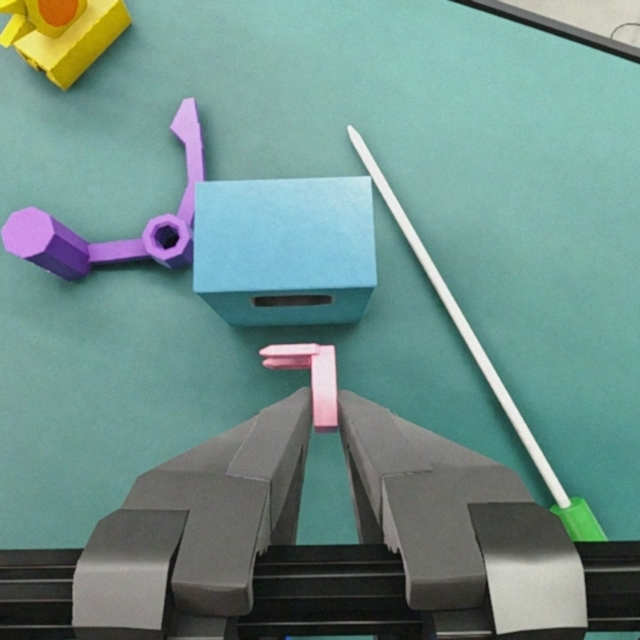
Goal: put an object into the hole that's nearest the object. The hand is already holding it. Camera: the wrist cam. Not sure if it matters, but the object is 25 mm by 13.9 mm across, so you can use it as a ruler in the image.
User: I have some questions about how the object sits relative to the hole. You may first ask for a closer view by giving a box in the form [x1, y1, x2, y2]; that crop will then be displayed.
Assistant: [200, 250, 370, 420]
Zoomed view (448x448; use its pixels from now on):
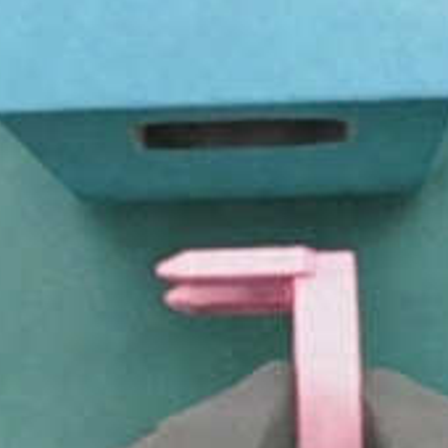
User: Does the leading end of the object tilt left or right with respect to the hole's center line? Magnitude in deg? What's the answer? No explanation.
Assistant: 0°
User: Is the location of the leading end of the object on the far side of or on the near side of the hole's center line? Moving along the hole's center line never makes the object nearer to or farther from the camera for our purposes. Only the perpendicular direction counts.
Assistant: Far side
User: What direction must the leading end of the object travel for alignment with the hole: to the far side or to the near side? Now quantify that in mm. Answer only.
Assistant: Near side, 6.9 mm
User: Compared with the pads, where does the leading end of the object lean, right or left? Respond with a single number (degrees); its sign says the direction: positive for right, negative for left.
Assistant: -2
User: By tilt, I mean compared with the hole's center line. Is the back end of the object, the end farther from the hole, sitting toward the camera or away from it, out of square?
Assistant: Toward the camera
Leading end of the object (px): [258, 270]
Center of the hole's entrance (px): [243, 134]
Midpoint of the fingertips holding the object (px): [328, 390]
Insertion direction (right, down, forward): [-0.03, -0.98, 0.19]
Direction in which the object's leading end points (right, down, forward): [-0.04, -0.89, 0.45]
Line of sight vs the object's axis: 67°
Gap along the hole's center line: 16.8 mm
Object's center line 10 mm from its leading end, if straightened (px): [259, 346]
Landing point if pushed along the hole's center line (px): [254, 146]
